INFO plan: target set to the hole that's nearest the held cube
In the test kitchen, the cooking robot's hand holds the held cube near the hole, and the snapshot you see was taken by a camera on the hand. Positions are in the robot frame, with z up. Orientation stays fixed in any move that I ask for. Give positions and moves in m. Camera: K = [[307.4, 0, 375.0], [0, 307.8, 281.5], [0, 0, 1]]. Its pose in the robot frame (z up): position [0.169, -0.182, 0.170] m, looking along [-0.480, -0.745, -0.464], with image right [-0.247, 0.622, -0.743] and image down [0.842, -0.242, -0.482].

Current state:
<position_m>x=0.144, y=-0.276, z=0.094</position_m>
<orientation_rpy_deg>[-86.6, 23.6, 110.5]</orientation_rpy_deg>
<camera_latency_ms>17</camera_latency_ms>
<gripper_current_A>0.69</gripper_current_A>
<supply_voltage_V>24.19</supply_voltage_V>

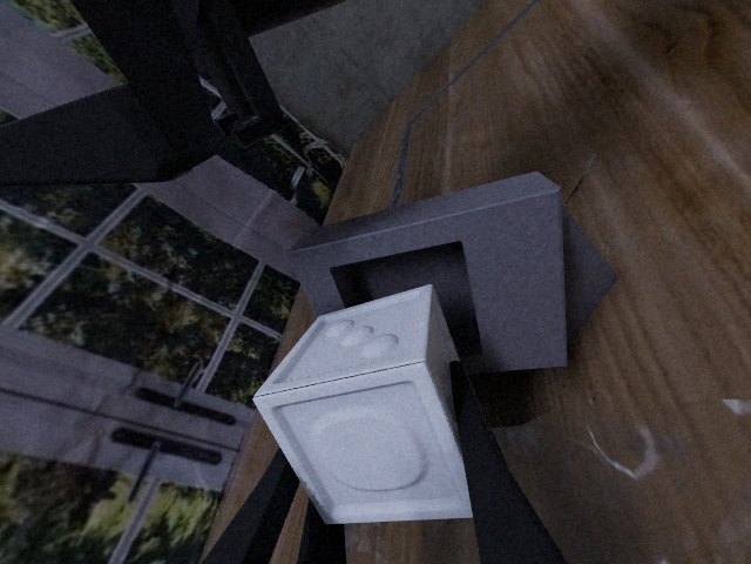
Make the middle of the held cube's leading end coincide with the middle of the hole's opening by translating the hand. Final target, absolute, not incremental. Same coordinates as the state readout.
x=0.129, y=-0.264, z=0.101
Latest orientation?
[-86.6, 23.6, 110.5]
